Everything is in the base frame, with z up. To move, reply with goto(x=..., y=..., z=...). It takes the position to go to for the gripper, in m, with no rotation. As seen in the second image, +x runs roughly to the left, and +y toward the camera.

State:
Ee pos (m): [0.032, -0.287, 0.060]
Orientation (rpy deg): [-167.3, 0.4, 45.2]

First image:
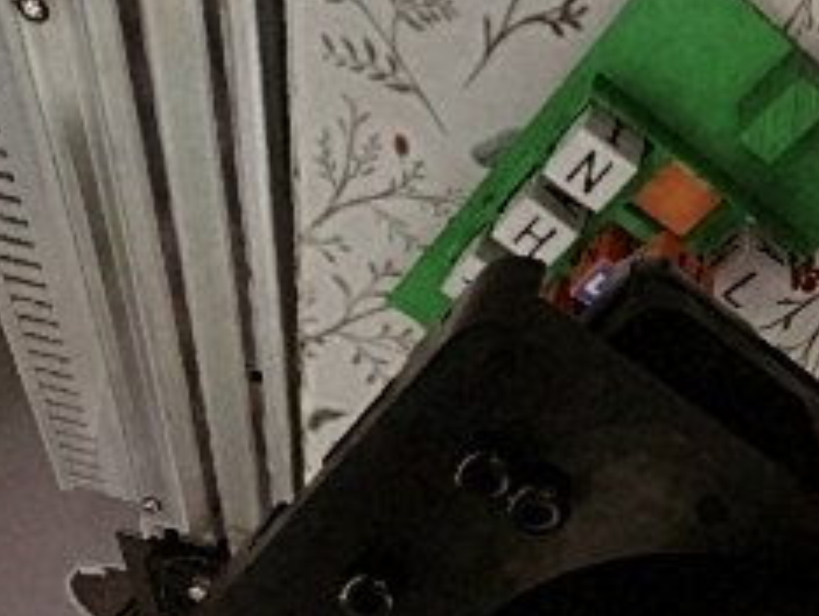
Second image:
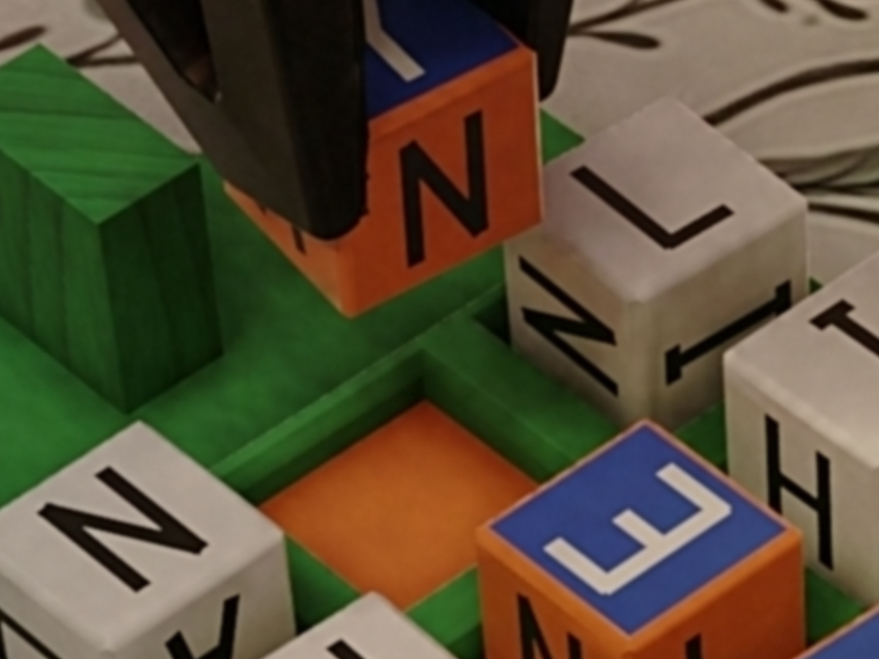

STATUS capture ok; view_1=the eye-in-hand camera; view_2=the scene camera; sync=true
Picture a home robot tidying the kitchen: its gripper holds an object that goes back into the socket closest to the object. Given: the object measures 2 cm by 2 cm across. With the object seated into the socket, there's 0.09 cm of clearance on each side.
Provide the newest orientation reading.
[-167.3, 0.4, 45.2]
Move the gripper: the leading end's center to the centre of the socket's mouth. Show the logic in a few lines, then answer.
Now at [0.032, -0.287, 0.060]
Move by [0.000, 0.000, -0.032]
x: 0.032 + 0.000 = 0.032
y: -0.287 + 0.000 = -0.287
z: 0.060 - 0.032 = 0.028
So: goto(x=0.032, y=-0.287, z=0.028)
